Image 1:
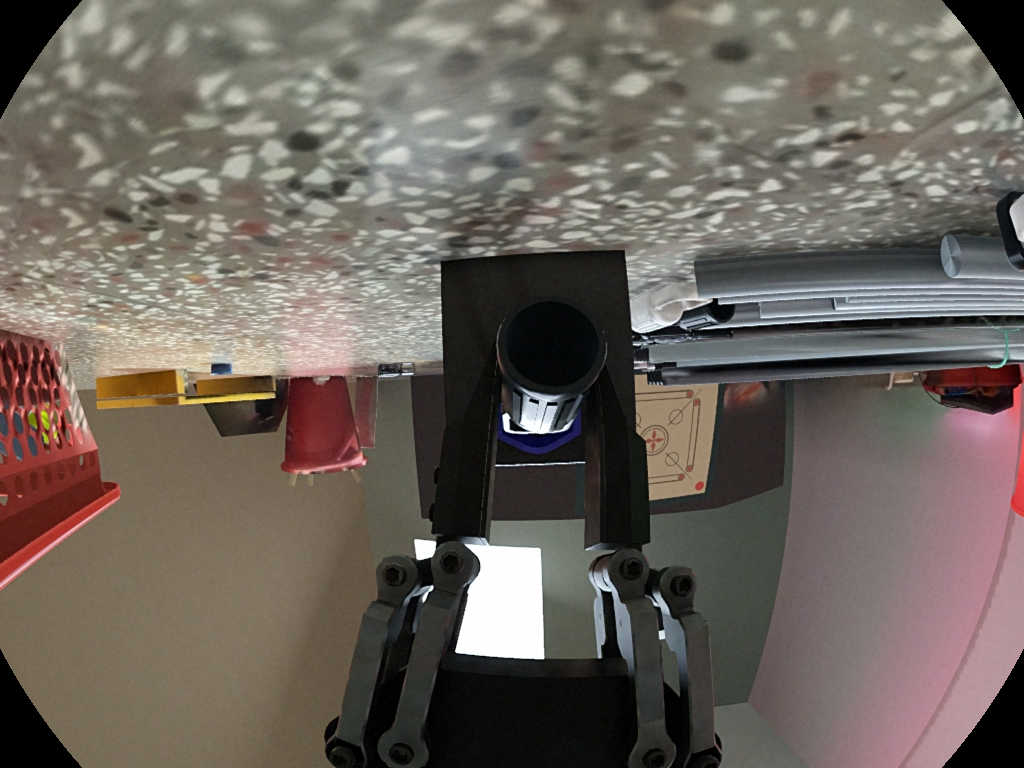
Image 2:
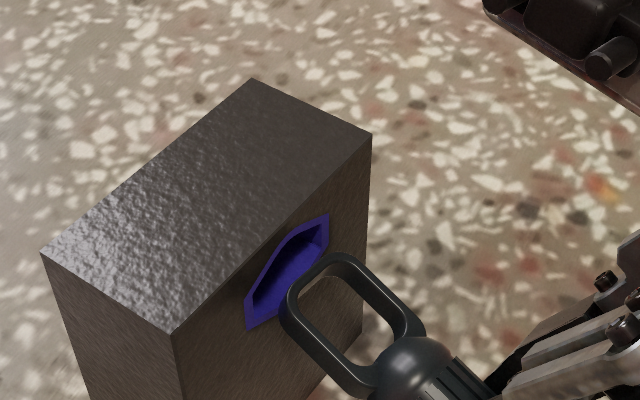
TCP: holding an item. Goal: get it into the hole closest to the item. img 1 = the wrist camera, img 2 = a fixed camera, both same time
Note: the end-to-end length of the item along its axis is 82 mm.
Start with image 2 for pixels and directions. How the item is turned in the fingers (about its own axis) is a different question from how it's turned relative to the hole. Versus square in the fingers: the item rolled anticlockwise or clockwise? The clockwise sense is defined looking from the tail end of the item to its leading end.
Anticlockwise

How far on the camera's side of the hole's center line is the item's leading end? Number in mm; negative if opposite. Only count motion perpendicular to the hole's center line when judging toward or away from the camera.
0

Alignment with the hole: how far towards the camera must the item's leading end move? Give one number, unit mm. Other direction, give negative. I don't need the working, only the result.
0

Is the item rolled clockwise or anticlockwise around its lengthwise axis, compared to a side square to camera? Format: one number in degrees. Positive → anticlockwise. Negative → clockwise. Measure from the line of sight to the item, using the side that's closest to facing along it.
-30

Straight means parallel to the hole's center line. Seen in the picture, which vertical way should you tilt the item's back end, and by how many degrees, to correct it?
Up, 15°

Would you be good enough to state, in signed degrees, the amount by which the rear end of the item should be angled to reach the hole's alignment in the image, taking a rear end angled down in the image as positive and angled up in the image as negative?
-15°

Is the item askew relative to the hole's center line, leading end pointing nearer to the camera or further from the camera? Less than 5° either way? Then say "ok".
Nearer

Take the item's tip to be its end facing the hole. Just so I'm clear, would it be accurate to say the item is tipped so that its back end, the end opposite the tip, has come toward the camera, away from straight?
No
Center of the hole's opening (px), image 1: [537, 420]
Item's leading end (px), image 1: [535, 422]
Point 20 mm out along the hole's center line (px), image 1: [536, 425]
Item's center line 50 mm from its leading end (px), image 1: [543, 384]
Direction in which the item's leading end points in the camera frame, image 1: [0.01, 0.33, 0.94]
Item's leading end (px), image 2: [303, 276]
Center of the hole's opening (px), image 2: [288, 270]
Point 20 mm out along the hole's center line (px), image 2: [347, 303]
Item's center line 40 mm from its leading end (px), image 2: [407, 378]
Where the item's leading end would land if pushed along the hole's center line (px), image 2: [290, 268]
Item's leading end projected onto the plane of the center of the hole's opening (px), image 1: [536, 421]

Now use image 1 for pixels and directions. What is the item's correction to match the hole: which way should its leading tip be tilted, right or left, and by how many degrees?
Right, 4 degrees

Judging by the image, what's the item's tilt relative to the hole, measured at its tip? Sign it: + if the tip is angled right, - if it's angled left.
-4°

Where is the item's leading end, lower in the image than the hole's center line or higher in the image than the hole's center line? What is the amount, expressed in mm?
0 mm
